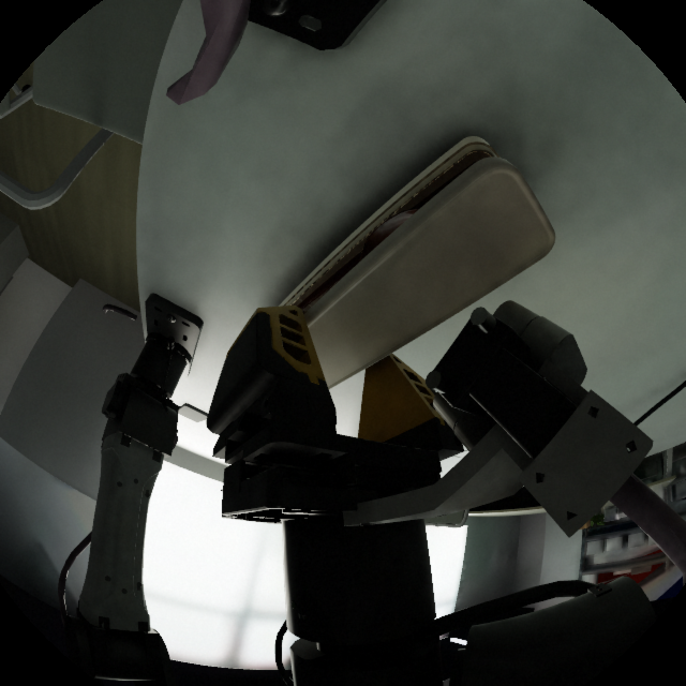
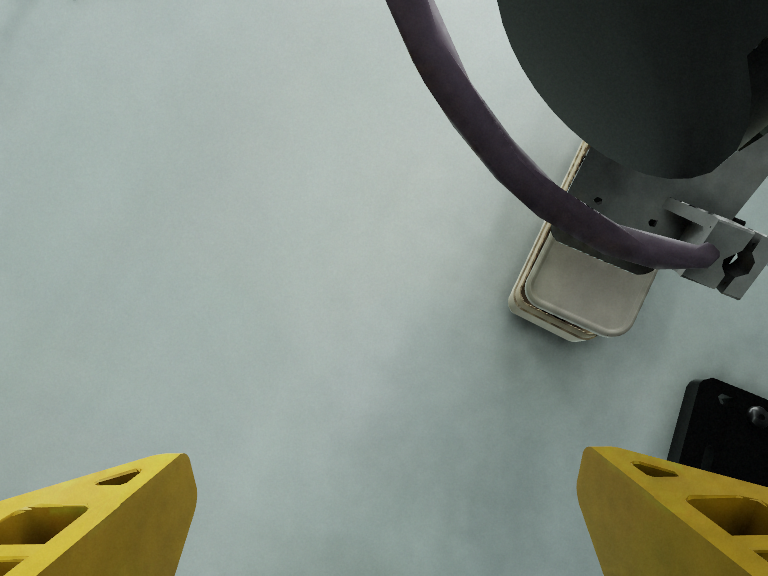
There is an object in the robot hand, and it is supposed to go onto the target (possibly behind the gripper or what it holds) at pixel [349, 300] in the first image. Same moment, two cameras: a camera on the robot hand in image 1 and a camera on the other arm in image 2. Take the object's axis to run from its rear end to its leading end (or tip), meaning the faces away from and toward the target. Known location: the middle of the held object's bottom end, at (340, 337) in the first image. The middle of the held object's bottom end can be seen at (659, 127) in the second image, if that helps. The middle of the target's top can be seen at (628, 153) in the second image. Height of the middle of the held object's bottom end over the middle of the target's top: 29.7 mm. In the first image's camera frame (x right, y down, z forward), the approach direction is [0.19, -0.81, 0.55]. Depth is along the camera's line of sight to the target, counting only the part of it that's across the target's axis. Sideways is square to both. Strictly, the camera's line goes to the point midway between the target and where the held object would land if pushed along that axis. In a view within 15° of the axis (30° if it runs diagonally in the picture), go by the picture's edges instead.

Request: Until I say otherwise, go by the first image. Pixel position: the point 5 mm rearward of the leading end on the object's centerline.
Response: (341, 344)
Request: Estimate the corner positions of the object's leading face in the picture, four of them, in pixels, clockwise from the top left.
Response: (226, 392), (498, 143), (554, 236), (283, 408)
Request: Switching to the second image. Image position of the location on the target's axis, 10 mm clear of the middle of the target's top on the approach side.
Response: (638, 144)
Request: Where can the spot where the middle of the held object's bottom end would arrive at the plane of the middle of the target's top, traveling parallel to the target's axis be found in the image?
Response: (629, 156)
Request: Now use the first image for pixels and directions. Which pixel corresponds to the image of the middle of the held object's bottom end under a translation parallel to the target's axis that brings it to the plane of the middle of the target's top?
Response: (350, 298)
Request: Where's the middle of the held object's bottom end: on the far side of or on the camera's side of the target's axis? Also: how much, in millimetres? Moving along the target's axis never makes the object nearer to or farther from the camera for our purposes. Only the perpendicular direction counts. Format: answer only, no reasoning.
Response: Camera's side, 2 mm
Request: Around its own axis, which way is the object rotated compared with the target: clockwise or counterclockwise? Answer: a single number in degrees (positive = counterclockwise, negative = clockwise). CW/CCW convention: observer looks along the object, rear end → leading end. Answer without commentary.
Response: -1
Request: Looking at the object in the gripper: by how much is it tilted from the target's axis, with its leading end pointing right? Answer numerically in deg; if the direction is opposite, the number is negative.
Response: -12
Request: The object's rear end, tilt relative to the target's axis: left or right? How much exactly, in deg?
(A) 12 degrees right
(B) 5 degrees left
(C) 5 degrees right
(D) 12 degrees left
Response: A
